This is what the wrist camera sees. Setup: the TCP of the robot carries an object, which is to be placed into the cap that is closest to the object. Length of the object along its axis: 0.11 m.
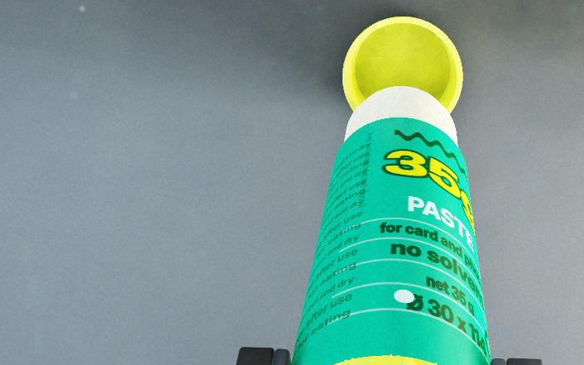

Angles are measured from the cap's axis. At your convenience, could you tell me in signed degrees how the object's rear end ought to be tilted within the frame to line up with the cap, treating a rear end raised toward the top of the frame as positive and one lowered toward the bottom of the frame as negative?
+17°
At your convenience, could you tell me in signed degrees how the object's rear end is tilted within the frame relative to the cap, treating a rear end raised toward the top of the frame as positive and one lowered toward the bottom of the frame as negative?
-17°
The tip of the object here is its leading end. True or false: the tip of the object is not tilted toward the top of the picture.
False
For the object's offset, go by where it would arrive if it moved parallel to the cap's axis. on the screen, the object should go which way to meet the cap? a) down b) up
b
